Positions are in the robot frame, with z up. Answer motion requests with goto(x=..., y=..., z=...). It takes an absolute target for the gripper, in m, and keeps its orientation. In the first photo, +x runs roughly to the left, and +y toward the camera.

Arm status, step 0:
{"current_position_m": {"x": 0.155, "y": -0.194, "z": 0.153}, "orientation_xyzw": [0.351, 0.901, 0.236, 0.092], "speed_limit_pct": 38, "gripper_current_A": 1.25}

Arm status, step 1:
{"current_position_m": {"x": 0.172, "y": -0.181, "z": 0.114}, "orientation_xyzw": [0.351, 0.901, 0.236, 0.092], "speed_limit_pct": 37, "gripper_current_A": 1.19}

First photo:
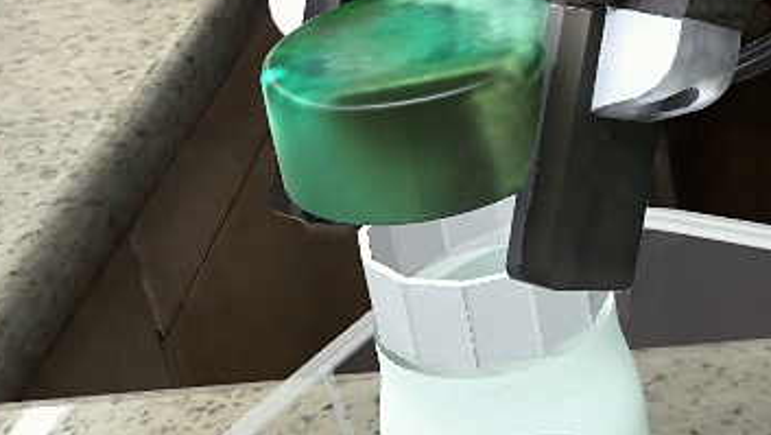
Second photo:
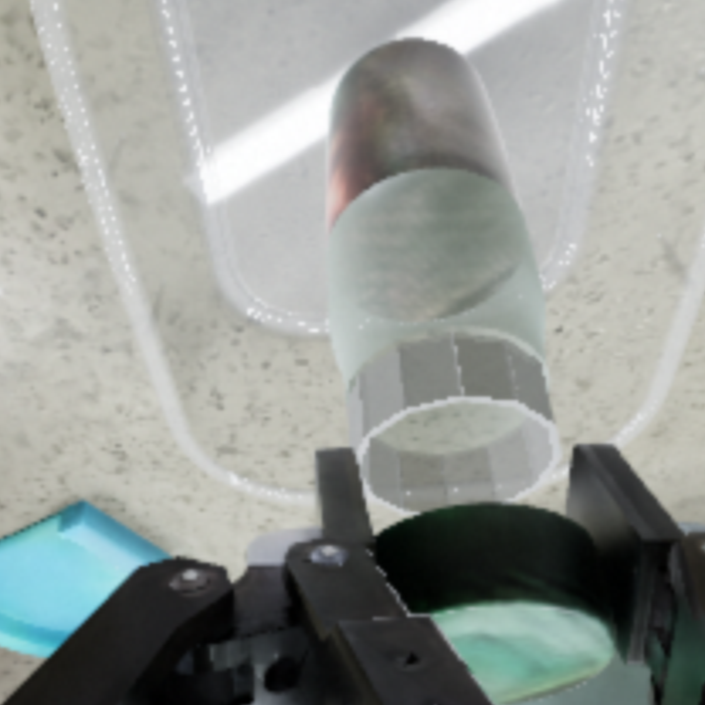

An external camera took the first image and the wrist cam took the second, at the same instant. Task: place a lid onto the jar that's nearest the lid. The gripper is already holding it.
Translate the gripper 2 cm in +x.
goto(x=0.192, y=-0.181, z=0.114)
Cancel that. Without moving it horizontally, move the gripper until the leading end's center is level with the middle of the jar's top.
goto(x=0.172, y=-0.181, z=0.098)
